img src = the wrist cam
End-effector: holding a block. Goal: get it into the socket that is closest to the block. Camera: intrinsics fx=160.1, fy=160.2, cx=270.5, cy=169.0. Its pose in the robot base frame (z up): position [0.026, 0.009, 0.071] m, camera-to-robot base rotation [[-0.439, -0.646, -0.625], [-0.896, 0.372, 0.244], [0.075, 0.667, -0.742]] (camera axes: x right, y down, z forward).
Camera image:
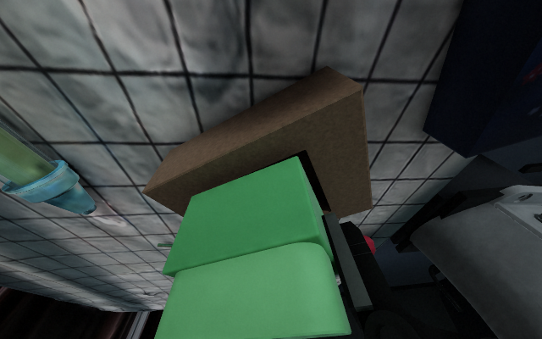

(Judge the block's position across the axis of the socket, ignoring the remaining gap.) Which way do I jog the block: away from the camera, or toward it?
away
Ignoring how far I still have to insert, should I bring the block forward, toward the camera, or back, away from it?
I should bring it back.
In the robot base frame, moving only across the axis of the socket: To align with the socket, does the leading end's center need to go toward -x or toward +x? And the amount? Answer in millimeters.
-x, 9 mm
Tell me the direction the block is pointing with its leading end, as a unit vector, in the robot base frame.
[-0.01, -0.02, -1.00]
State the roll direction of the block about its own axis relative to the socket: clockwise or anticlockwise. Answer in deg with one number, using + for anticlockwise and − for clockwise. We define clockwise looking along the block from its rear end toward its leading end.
-1
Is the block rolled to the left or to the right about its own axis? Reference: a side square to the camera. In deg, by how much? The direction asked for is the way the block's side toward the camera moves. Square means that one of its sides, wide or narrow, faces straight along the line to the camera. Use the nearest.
Left, 25°
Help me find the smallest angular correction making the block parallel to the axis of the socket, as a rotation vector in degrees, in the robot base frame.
[1, 0, 0]
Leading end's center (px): (266, 208)
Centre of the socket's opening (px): (275, 203)
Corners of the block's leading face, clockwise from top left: (190, 196), (297, 154), (325, 218), (248, 239)
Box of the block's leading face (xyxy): [190, 154, 325, 239]
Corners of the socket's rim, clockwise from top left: (203, 192), (305, 149), (331, 211), (256, 234)
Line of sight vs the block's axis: 56°
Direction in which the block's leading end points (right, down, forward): [-0.05, -0.67, 0.74]
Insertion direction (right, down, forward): [-0.07, -0.67, 0.74]
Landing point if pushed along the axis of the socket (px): (265, 197)
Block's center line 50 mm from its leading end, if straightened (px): (272, 315)
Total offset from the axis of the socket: 10 mm
